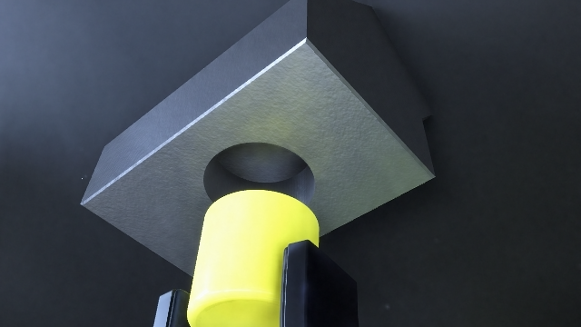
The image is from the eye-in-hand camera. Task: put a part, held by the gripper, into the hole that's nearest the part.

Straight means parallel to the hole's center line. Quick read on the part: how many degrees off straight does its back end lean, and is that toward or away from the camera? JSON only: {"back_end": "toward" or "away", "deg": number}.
{"back_end": "away", "deg": 3.9}

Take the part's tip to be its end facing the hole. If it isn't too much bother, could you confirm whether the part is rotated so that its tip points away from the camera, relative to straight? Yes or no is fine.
No

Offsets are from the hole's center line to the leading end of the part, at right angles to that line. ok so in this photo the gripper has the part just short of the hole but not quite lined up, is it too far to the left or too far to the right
too far to the right

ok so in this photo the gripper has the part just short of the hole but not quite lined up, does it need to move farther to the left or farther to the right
farther to the left

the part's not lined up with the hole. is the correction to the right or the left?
to the left
